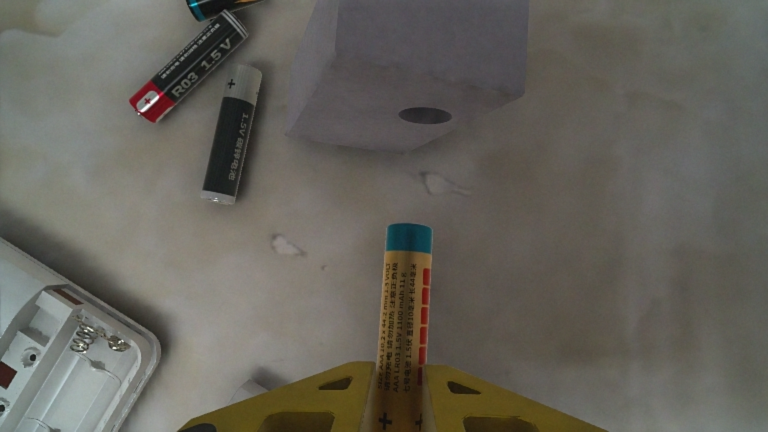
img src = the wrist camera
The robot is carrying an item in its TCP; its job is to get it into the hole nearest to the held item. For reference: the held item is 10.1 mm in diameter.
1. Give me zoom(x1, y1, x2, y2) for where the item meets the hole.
zoom(240, 20, 610, 390)
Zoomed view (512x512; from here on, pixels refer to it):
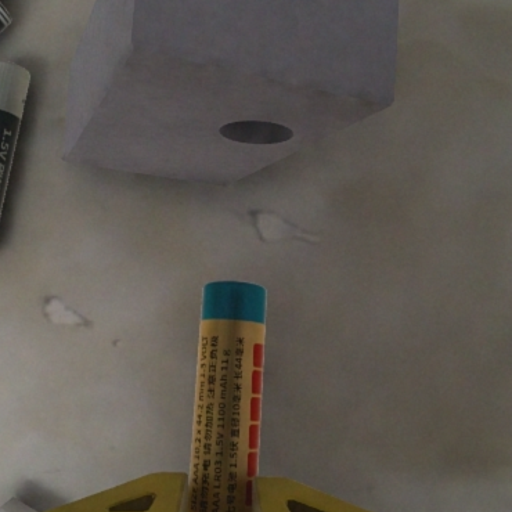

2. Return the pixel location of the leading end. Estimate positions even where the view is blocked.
(235, 283)

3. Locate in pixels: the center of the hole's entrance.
(256, 133)

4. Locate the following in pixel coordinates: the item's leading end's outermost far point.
(235, 289)

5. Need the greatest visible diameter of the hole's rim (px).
74 px

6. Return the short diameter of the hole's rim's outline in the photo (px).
23 px

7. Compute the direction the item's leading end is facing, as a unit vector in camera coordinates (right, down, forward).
[0.07, -0.98, 0.19]

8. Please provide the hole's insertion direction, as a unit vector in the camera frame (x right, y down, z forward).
[0.07, -0.99, 0.09]

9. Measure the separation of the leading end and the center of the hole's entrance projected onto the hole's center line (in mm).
25.0 mm

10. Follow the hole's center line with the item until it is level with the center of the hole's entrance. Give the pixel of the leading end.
(246, 128)

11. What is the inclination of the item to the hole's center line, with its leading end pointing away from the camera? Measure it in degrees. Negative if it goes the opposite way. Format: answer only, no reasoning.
6

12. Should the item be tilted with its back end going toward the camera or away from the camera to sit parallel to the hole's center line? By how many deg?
away, 6 deg

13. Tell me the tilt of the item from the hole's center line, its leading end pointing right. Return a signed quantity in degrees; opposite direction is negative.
-1

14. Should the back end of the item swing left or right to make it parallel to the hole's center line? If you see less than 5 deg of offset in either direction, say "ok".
ok

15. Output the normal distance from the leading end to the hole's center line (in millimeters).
2.5 mm
